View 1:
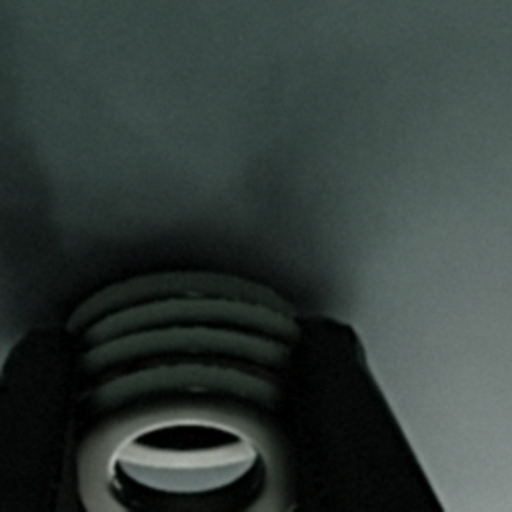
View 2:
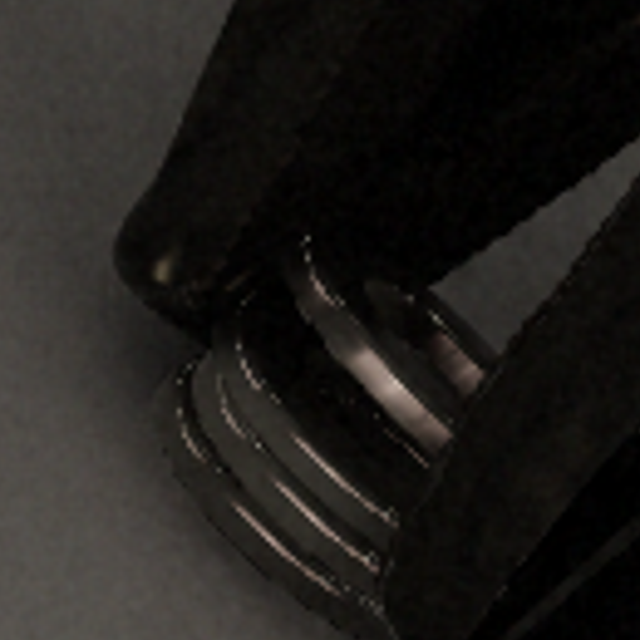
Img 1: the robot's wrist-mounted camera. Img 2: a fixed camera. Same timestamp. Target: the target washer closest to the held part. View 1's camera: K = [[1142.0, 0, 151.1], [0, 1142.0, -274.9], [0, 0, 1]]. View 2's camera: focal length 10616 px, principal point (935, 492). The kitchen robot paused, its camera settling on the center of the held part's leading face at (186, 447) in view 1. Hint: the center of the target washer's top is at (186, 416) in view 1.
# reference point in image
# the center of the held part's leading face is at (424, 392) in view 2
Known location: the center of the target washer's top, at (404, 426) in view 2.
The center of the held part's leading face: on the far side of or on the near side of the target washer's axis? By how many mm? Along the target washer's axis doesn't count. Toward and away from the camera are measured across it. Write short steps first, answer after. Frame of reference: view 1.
View 1: leading end at (186, 447), target washer at (186, 416)
View 2: leading end at (424, 392), target washer at (404, 426)
Let g be the gap along the axis, d the offset away from view 1's camera, and s the offset to the right in view 1
s ≈ -0.1 mm
In view 1 it looks 2.0 mm out along the axis: 0.92 g + 0.4 d = 2.0
In view 2 it looks 1.8 mm out along the axis: 0.94 g - 0.29 d - 0.18 s = 1.8
Solving: g = 2.0 mm, d = 0.4 mm
=> 0.4 mm to the far side
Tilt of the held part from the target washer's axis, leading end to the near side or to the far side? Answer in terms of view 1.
Far side
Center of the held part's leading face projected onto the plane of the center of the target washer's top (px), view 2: (397, 424)
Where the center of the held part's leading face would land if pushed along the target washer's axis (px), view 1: (185, 418)
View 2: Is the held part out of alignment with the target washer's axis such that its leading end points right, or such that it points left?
Left
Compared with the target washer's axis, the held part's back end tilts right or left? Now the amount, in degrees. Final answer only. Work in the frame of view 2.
5° right
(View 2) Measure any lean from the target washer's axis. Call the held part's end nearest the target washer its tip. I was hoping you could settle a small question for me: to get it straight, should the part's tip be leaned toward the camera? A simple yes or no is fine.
No
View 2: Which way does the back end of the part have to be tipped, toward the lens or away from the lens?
Toward the lens
